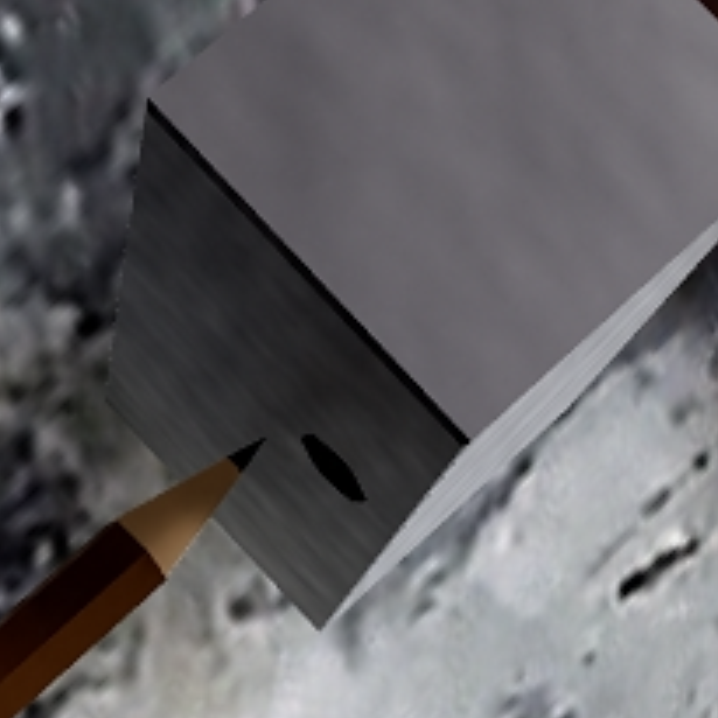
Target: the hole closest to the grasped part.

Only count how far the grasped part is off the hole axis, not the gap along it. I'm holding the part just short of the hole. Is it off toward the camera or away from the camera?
It's off away from the camera.

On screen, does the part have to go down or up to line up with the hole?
Down

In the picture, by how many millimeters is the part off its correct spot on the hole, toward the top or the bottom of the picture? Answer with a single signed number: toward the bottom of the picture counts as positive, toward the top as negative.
-6 mm
